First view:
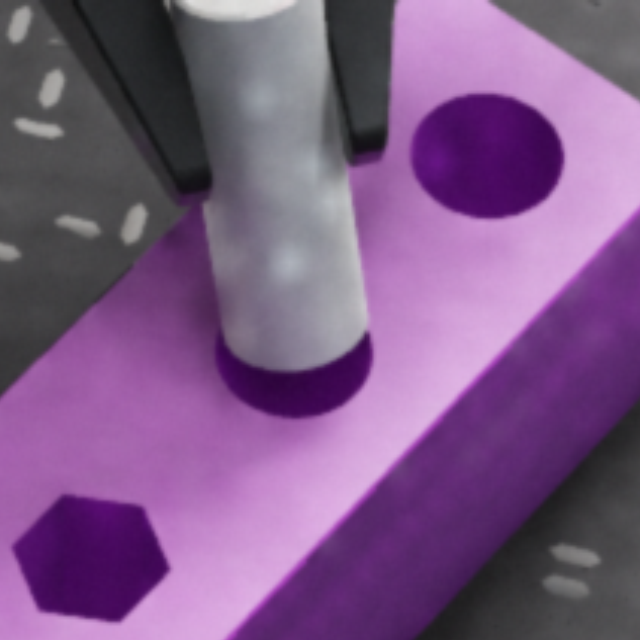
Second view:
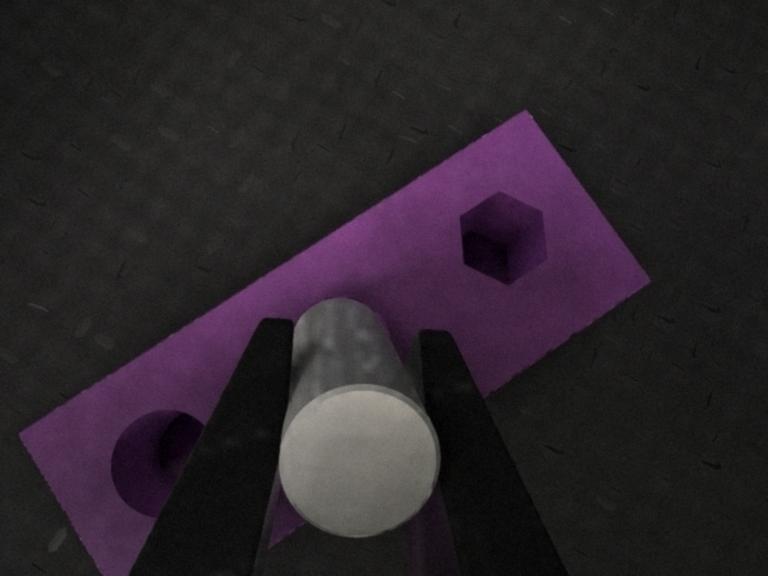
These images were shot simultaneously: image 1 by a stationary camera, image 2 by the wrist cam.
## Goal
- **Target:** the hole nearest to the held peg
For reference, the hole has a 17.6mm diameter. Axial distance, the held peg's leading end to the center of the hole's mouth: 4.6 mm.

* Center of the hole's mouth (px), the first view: x=294, y=352
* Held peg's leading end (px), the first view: x=296, y=327
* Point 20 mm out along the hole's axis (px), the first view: x=300, y=249
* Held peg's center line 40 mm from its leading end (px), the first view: x=251, y=39
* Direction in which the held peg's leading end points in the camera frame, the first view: [0.08, 0.76, 0.65]
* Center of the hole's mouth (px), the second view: x=340, y=346
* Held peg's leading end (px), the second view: x=339, y=344
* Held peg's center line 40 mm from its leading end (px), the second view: x=355, y=431
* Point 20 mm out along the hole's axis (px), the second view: x=338, y=335
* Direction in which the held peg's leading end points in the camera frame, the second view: [-0.11, -0.16, 0.98]
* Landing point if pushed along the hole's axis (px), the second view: x=339, y=346
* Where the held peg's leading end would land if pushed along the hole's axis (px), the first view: x=294, y=350
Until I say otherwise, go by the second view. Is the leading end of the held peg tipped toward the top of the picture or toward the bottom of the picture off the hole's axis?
Up
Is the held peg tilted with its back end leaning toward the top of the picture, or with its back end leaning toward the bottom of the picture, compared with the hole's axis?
Down
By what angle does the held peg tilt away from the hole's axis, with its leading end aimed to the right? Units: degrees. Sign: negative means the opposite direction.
-3
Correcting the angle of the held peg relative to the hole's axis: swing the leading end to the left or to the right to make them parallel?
Right
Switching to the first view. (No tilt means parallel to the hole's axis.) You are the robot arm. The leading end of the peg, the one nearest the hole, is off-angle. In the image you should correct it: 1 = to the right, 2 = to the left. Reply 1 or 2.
2
